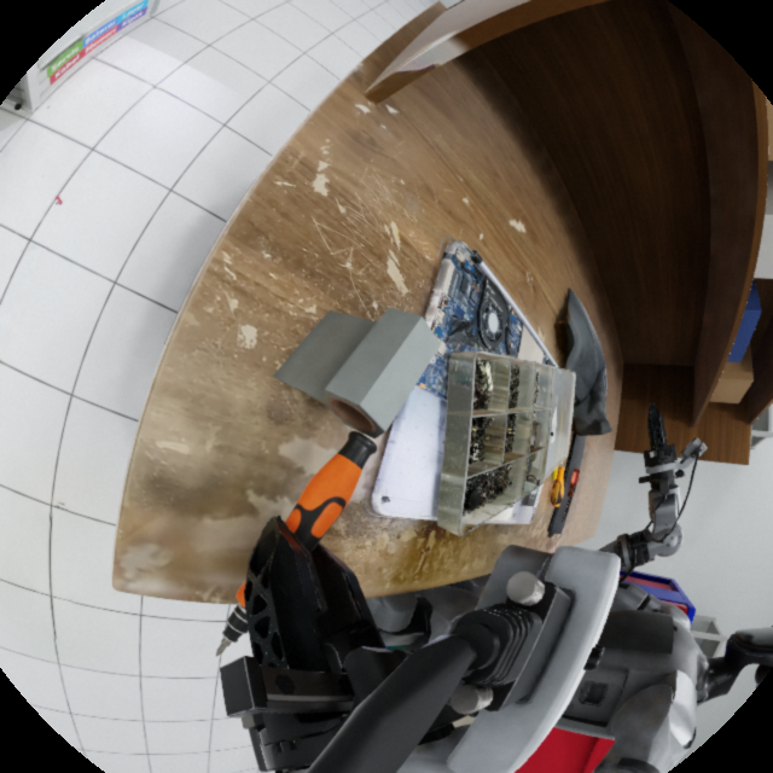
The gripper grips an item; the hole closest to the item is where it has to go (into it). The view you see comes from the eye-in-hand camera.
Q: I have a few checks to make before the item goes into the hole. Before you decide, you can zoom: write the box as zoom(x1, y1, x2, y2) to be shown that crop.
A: zoom(190, 380, 410, 600)
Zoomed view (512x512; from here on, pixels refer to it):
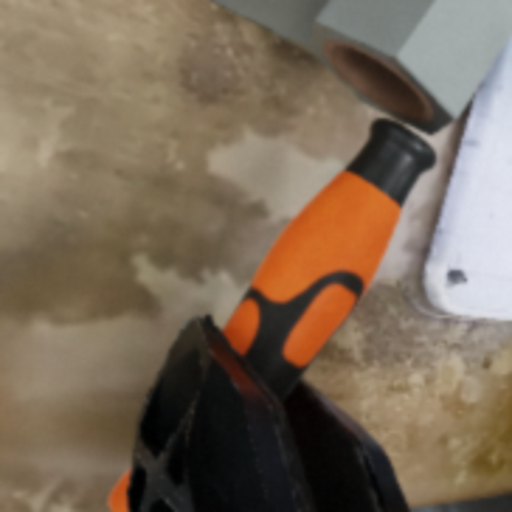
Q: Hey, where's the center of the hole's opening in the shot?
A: [376, 82]
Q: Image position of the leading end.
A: [409, 135]
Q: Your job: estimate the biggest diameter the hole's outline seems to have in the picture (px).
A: 116
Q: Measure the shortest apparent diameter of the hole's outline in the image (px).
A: 34
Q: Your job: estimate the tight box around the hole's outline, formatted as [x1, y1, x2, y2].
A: [329, 45, 426, 117]
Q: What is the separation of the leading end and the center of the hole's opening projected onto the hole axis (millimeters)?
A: 2
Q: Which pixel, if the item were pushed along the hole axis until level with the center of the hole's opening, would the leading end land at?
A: [415, 126]
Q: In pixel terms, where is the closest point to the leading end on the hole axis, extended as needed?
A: [370, 91]
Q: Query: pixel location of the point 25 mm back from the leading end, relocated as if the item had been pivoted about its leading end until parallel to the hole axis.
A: [342, 235]
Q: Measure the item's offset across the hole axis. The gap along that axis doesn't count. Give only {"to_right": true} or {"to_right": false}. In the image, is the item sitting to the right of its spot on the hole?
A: {"to_right": true}
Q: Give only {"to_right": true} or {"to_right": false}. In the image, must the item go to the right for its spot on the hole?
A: {"to_right": false}
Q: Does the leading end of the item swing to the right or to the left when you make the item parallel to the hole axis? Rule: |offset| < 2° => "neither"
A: neither
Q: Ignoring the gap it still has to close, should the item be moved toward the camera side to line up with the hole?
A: Yes
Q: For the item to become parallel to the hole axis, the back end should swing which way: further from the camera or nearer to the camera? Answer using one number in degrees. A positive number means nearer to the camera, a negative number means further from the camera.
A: +1
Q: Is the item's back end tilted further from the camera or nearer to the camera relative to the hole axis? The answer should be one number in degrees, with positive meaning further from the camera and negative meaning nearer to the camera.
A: +1
